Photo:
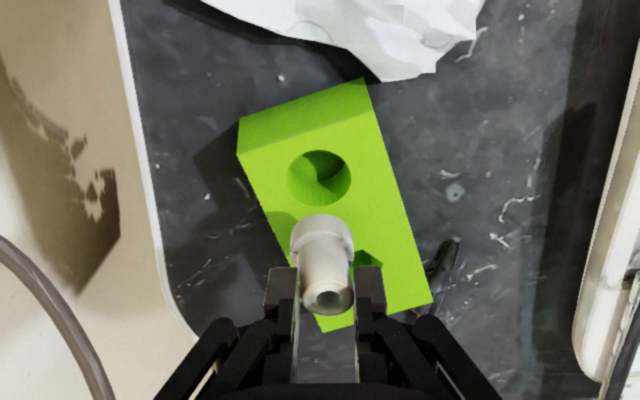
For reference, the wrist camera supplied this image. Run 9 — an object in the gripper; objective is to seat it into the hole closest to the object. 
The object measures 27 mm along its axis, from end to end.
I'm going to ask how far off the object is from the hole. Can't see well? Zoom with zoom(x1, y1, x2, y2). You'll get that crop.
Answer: zoom(210, 120, 470, 380)
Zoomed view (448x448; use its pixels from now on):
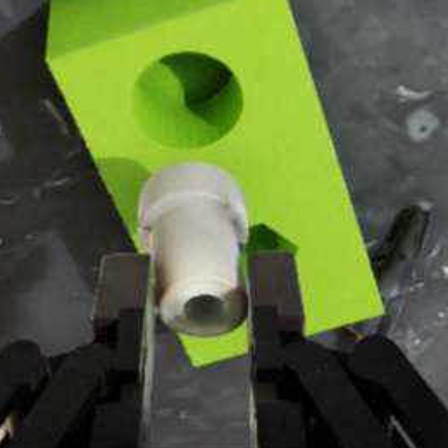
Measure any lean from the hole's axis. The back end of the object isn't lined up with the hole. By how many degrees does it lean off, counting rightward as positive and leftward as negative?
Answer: -4.4°
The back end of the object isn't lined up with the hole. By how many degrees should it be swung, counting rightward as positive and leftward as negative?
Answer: +4.4°
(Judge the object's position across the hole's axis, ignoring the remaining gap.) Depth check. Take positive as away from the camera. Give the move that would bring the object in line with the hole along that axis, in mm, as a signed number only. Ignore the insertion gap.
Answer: -9.2
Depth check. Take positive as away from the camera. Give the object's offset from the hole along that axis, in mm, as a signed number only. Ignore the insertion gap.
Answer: +9.2
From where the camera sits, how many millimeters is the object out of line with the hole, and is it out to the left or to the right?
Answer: 1.0 mm, to the left
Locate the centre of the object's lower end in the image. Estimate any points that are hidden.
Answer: (192, 203)
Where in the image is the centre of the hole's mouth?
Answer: (186, 102)
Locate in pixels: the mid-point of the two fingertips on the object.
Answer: (199, 279)
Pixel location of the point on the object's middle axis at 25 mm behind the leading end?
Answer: (191, 297)
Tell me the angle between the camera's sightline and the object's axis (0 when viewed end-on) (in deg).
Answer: 39.3°
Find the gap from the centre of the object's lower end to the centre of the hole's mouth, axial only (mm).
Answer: 20.8 mm
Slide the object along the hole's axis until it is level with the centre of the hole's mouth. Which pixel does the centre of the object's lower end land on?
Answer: (185, 140)
